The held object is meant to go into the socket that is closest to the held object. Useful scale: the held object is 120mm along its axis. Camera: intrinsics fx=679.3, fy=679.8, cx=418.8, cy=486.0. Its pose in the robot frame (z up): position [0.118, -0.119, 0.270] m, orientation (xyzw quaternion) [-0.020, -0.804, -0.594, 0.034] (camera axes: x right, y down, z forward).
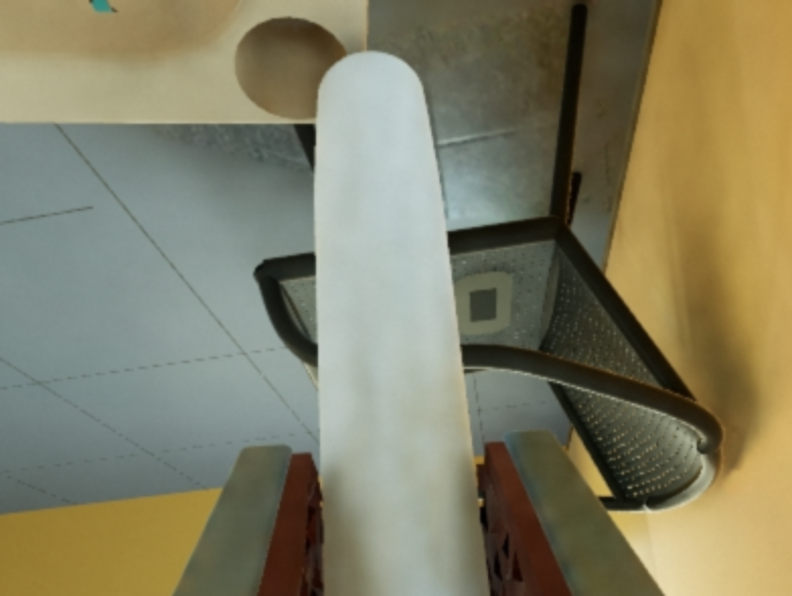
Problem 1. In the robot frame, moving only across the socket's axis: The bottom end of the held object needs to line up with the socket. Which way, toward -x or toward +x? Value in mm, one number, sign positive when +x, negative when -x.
11

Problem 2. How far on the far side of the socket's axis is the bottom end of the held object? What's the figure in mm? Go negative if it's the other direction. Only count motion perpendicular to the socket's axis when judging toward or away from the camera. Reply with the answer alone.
1

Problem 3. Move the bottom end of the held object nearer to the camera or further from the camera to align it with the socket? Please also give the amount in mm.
1 mm nearer

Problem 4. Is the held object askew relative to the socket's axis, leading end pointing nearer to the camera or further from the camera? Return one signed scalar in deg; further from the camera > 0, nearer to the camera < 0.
4

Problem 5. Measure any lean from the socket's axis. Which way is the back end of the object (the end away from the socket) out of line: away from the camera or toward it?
Toward it

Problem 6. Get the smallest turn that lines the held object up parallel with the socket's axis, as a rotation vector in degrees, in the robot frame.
[-4, 0, 0]

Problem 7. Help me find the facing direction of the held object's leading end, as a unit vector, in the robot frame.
[0.00, 0.06, -1.00]

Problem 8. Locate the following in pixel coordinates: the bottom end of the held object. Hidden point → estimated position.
(371, 99)

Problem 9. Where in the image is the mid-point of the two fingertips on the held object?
(401, 512)

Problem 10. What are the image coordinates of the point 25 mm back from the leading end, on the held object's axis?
(381, 240)

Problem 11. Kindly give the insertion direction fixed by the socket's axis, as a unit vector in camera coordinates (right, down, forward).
[-0.08, -0.95, 0.29]

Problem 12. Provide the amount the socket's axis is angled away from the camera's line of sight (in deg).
41

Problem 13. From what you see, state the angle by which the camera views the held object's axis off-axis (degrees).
40

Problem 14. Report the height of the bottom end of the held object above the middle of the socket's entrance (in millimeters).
4

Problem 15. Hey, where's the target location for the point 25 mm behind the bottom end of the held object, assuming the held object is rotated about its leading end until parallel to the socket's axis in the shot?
(382, 248)

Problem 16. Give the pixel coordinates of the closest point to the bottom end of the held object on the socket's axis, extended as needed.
(294, 92)

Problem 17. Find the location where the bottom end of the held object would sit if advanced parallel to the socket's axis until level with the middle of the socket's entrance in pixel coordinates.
(369, 79)

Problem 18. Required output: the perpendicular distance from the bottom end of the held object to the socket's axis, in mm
11
